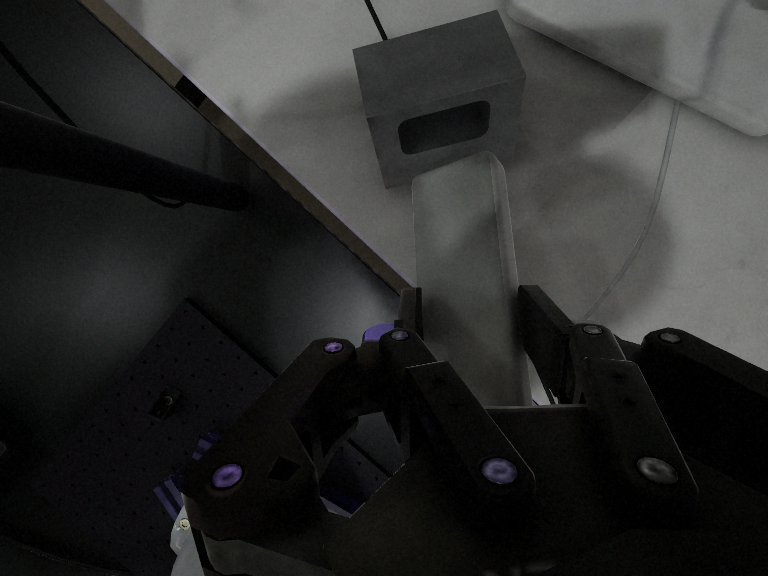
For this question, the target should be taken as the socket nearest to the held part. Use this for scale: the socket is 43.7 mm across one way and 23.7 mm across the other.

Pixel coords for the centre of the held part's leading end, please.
[456, 169]

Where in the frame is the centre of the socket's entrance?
[444, 129]

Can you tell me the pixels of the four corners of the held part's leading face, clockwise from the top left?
[411, 174], [488, 145], [502, 164], [429, 189]

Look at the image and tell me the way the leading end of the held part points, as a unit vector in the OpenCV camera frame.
[-0.03, -0.96, 0.28]

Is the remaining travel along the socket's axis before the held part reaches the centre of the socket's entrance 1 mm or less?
no

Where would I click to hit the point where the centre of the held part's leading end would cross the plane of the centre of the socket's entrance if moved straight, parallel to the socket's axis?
[443, 128]

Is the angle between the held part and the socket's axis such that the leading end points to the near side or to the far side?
near side

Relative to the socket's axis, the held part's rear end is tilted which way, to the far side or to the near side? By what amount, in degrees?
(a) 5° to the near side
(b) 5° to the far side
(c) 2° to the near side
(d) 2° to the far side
b

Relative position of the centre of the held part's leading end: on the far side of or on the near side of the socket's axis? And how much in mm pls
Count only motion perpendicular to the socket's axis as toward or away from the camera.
0.4 mm to the near side

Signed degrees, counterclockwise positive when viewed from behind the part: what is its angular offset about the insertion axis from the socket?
+26

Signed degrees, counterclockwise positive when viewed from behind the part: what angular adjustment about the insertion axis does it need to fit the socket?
-26

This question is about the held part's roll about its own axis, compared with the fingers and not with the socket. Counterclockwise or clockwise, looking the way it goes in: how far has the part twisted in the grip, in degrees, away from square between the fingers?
counterclockwise, 33 degrees

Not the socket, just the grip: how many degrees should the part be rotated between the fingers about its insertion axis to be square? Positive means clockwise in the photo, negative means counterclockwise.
33°

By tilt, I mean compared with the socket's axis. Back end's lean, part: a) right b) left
b
